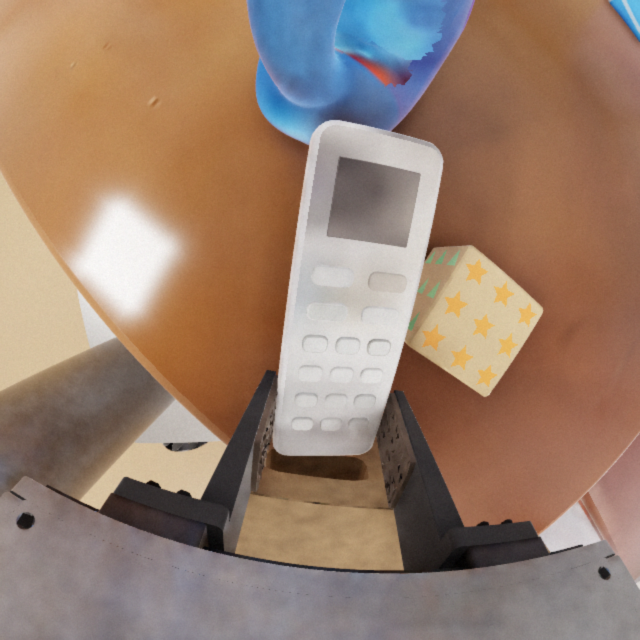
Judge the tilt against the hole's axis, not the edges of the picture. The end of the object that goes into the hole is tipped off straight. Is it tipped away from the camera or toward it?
away

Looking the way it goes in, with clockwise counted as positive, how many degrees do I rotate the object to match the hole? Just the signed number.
+11

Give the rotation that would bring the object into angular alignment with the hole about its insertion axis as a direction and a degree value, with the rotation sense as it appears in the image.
clockwise 11 deg

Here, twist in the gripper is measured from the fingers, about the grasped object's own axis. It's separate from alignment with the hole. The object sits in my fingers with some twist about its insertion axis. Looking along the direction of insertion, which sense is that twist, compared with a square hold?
Counterclockwise

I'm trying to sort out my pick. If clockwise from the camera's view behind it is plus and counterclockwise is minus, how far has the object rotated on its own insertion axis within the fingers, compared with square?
-11°

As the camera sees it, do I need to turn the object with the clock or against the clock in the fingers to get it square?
with

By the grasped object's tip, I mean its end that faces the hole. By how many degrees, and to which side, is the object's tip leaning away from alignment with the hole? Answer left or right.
2 degrees, left

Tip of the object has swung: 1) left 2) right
1
